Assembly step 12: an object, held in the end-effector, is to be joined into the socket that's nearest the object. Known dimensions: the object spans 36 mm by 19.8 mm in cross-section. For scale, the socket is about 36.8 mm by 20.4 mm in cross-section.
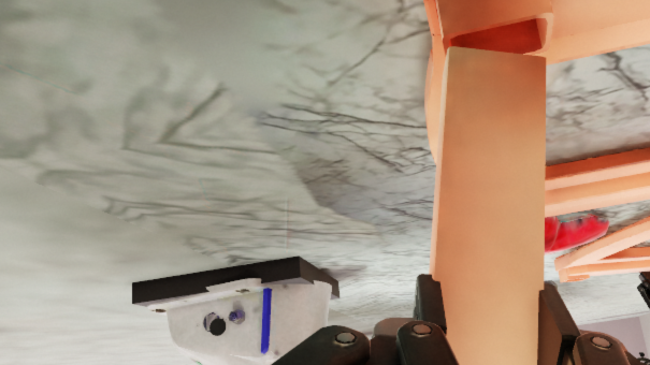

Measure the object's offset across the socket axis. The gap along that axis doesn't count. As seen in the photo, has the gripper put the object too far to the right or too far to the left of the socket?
It has put it too far to the left.

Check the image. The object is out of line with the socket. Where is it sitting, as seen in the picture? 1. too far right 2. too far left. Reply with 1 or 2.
2

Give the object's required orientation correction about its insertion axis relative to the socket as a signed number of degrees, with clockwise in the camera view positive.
-14°

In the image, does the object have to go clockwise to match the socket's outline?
No.

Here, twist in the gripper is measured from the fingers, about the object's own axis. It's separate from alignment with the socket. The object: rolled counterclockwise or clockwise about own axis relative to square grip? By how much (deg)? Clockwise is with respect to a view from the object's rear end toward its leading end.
0 deg

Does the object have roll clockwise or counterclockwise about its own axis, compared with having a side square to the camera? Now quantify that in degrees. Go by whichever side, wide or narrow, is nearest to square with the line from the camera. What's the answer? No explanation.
Clockwise, 10 deg

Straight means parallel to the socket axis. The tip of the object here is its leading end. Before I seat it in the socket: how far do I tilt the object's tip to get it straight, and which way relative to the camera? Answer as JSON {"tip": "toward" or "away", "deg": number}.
{"tip": "toward", "deg": 4}

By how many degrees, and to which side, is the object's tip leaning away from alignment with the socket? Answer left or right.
11 degrees, right

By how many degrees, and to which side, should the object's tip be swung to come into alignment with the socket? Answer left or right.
11 degrees, left
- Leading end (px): [492, 67]
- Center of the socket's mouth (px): [497, 43]
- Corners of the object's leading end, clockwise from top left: [448, 45], [548, 57], [532, 87], [441, 77]
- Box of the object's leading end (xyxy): [441, 45, 548, 87]
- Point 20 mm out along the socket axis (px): [507, 90]
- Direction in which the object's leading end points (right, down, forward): [0.07, -0.96, 0.25]

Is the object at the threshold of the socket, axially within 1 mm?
No
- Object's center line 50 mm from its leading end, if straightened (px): [516, 192]
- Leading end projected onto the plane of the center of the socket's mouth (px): [488, 45]
